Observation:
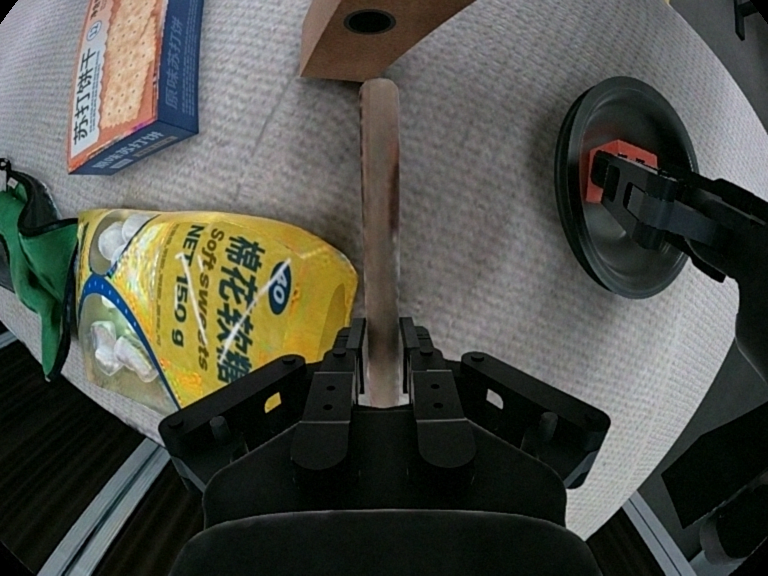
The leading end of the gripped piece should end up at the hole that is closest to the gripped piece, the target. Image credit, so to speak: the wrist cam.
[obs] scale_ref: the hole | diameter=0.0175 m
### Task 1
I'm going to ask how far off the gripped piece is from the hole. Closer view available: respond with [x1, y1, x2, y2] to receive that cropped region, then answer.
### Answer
[200, 0, 520, 320]
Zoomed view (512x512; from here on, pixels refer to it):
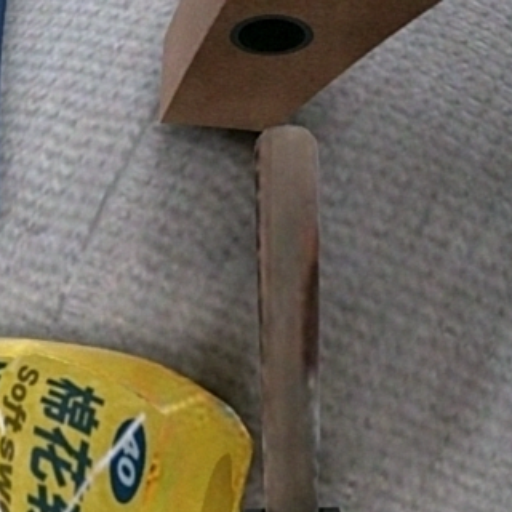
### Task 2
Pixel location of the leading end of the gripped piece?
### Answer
(285, 131)
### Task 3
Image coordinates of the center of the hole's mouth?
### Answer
(271, 36)
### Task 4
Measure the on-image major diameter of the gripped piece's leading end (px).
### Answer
52 px
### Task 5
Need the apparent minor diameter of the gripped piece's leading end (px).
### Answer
13 px
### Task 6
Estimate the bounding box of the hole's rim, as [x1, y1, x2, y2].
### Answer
[238, 18, 305, 51]
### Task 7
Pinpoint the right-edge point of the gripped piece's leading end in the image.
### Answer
(312, 131)
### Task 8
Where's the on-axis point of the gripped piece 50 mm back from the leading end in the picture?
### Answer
(288, 312)
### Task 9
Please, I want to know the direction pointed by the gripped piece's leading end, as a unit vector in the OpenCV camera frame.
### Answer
[-0.01, -0.93, -0.36]
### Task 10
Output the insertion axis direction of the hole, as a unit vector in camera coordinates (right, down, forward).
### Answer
[-0.01, -0.97, -0.24]
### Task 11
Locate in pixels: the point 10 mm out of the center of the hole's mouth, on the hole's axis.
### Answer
(271, 66)
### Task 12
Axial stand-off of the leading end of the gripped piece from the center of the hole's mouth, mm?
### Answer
26.4 mm
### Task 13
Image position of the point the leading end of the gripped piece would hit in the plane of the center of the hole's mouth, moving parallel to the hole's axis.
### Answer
(285, 50)
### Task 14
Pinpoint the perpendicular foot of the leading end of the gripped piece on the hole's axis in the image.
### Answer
(271, 119)
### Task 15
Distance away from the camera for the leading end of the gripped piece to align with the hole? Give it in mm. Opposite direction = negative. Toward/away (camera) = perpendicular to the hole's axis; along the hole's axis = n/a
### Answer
-8.2
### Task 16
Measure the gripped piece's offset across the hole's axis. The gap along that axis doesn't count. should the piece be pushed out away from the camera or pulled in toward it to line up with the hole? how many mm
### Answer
pulled in toward the camera, 8.2 mm
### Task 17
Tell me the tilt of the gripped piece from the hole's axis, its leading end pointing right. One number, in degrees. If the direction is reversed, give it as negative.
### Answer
0
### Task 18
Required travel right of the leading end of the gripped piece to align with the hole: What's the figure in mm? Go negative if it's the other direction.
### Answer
-3.6
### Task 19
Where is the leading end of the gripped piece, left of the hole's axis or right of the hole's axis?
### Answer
right
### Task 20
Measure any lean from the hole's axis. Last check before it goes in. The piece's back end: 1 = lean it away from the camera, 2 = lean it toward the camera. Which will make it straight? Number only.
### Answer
2
